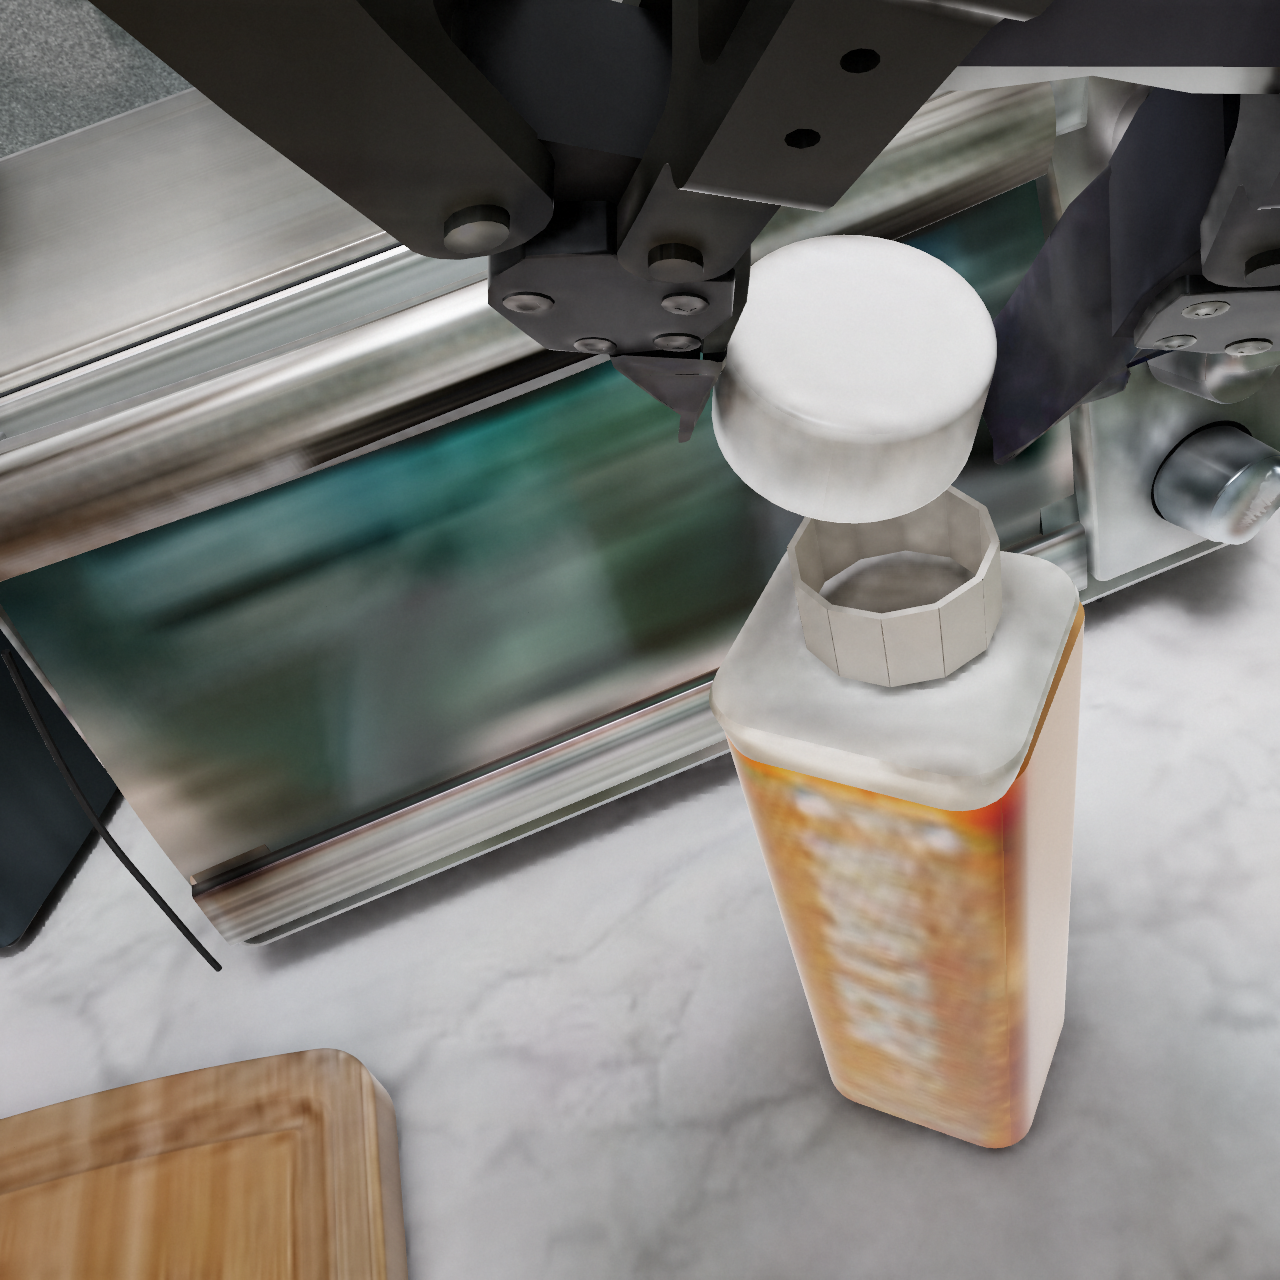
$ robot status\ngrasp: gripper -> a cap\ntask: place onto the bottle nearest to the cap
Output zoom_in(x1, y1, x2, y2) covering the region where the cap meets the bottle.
zoom_in(560, 80, 1120, 640)
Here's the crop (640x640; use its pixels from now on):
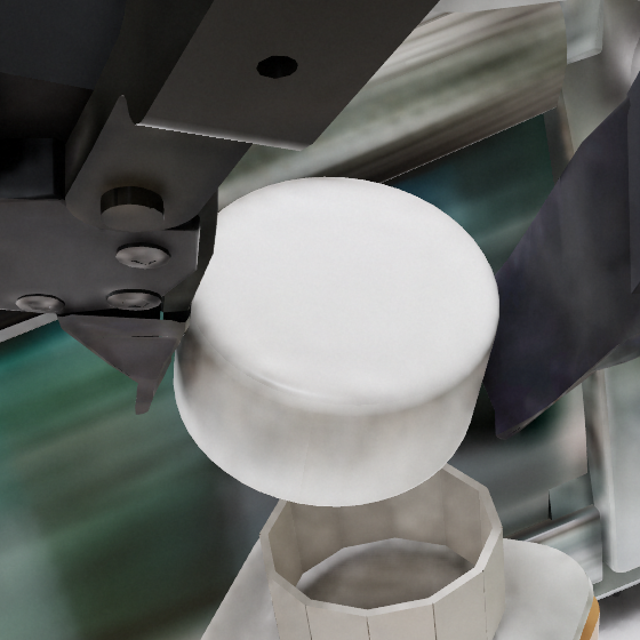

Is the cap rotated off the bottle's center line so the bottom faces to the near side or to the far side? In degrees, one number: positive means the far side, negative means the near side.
+14

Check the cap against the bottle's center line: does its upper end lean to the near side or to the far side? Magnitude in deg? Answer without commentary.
14° to the near side

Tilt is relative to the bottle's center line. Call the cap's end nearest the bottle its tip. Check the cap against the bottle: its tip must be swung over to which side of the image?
Right

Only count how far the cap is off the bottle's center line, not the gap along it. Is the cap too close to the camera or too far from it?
Too far

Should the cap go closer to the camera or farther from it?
Closer
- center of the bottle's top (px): (377, 531)
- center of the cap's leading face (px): (320, 391)
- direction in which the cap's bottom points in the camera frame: [0.00, 0.51, 0.86]
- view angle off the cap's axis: 42°

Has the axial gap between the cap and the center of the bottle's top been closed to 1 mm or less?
no
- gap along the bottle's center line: 27.4 mm
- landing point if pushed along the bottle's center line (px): (342, 534)
